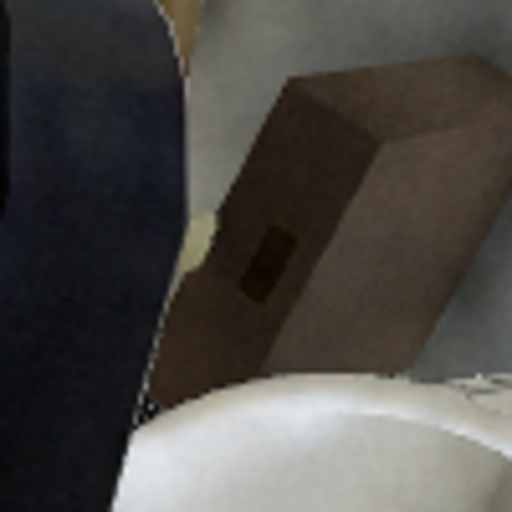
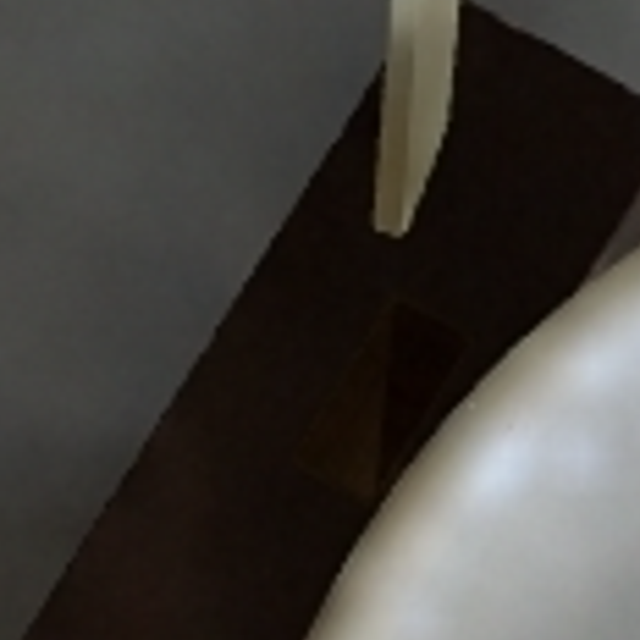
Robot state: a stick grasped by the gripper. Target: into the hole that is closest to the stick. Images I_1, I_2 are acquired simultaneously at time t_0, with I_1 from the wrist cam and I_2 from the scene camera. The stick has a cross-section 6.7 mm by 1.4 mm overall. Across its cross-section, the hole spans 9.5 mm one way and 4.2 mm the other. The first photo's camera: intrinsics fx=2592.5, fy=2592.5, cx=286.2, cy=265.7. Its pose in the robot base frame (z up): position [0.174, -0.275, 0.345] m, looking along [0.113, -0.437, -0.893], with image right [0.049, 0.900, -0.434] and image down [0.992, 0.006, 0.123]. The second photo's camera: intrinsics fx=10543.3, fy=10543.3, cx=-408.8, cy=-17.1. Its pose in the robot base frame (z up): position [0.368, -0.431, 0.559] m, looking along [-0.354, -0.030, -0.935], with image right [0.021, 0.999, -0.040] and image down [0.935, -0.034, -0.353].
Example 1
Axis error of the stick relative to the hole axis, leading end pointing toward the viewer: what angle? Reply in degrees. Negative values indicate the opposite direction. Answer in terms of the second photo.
0
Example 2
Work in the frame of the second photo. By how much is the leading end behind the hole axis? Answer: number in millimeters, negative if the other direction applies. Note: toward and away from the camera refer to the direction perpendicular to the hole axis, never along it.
5.2
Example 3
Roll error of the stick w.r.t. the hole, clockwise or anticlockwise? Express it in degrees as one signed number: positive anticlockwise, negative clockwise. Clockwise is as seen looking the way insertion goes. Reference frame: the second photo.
10
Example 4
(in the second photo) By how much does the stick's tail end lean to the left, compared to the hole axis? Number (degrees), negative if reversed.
0
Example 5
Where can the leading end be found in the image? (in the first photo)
[207, 237]
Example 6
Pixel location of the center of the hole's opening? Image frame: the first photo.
[267, 264]
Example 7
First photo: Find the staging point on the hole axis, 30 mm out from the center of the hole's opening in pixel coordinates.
[143, 298]
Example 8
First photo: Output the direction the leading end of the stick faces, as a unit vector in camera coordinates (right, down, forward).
[0.44, -0.12, 0.89]
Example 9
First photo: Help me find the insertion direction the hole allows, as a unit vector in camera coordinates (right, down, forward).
[0.43, -0.12, 0.89]
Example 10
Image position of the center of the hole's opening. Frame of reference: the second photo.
[383, 398]
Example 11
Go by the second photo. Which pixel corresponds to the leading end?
[409, 182]
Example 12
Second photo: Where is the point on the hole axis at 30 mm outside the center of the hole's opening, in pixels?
[402, 190]
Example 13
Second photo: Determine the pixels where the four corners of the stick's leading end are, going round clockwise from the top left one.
[419, 116], [447, 126], [400, 248], [371, 238]
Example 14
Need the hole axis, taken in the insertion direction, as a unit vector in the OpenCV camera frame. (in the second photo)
[0.04, 0.35, 0.93]
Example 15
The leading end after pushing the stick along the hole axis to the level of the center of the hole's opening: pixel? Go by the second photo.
[398, 297]
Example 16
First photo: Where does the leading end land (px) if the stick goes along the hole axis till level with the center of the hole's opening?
[273, 220]
